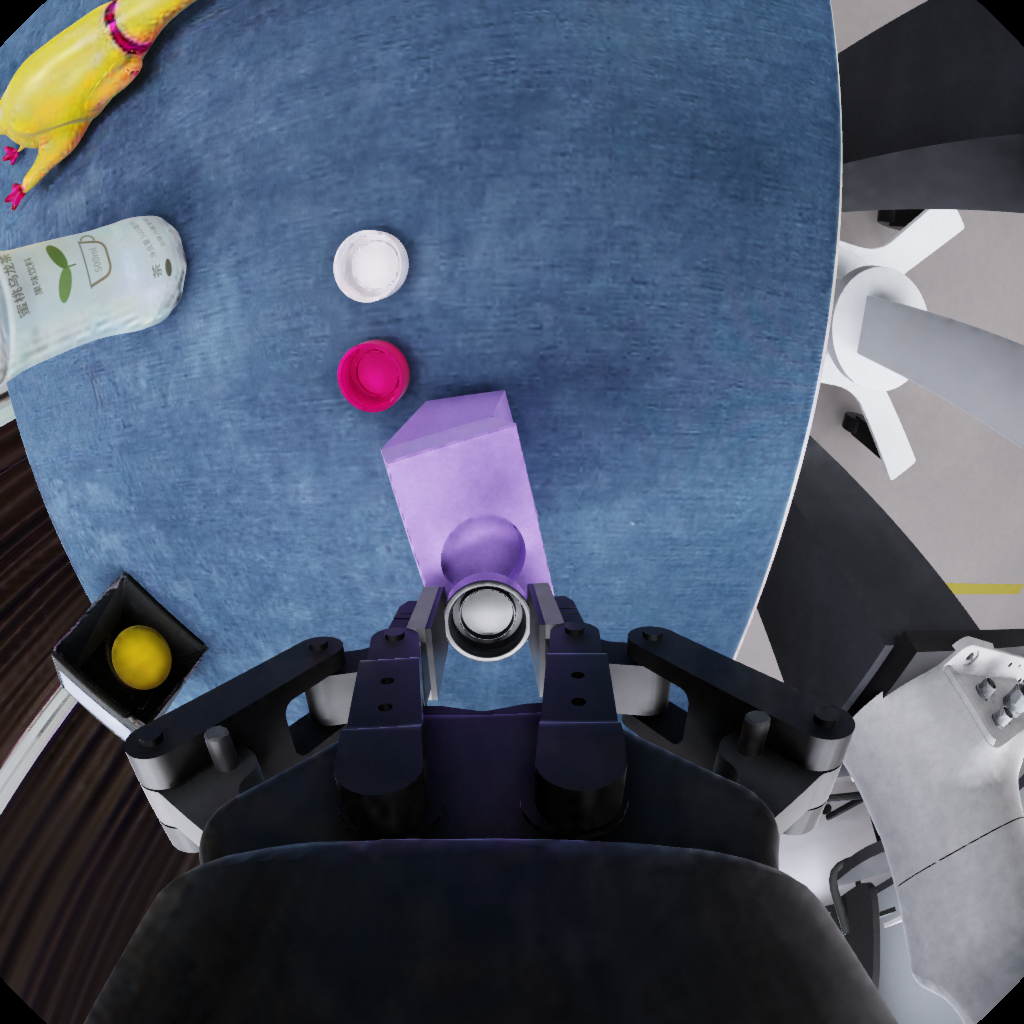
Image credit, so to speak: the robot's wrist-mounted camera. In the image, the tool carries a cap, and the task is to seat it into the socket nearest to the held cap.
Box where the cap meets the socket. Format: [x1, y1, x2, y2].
[290, 450, 600, 760]
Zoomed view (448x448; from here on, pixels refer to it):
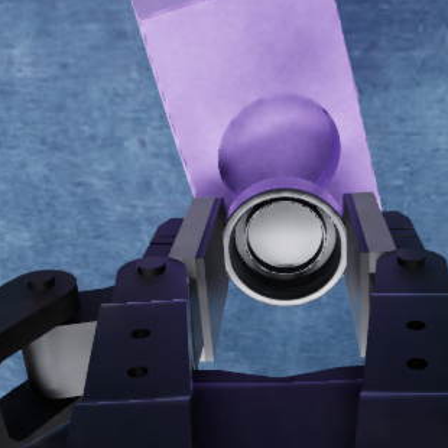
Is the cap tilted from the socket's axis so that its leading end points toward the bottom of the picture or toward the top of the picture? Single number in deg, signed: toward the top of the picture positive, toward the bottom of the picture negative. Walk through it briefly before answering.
Leading end at (285, 232)
10 mm back along its center line: (285, 249)
If it were straight, that would be at (297, 251)
The difference has a component of 3.3 px toward the top of the picture
At about 3.88 px/mm, that's 3.3 / 3.88 = 0.9 mm
Its back end leans asin(0.9 / 10) = 5° that way, so its leading end points toward the bottom of the picture
=> -5
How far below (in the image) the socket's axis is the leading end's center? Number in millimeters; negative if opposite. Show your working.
Leading end at (285, 232), socket at (280, 155)
Gap along the axis ≈ 4.7 mm
Pushed straight in, it lands at (279, 224)
Its miss has a component of 68.6 px toward the bottom of the picture
Scale that way ≈ 3.83 px/mm
Offset = 68.6 / 3.83 = 17.9 mm
=> 17.9
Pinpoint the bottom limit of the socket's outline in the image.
(282, 212)
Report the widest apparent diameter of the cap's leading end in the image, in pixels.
122
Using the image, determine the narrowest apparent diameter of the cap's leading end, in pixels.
112
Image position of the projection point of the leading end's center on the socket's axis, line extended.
(286, 162)
